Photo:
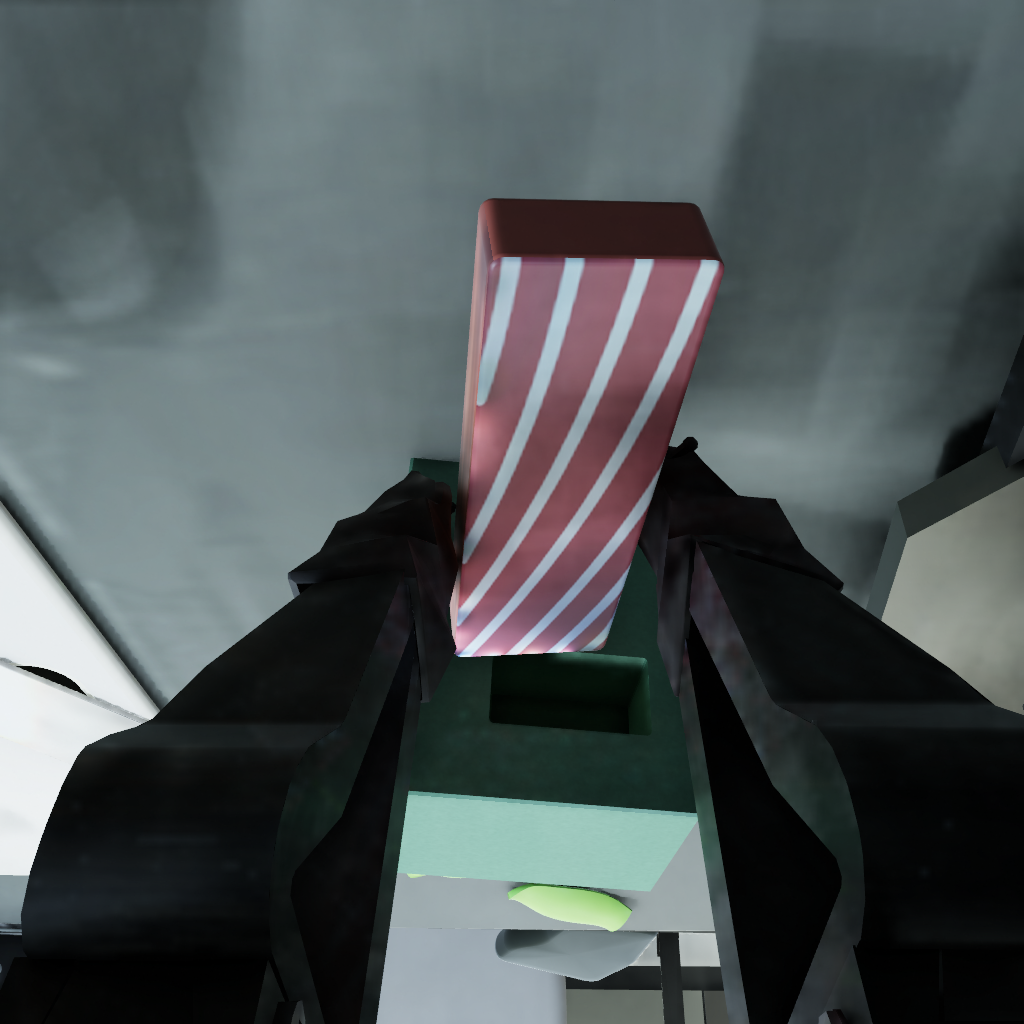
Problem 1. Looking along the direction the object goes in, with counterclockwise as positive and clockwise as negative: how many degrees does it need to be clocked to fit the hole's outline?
-9°
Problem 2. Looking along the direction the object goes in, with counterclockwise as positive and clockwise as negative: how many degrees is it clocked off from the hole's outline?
9°
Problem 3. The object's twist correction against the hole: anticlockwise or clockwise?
The twist correction is clockwise.
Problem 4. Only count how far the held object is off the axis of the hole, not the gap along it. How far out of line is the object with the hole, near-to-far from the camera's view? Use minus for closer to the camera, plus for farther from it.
-3.1 mm
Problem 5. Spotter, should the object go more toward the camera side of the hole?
No
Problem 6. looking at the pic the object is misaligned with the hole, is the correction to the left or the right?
to the right
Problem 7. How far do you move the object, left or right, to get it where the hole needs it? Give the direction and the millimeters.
10.4 mm right
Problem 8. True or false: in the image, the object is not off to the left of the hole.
False
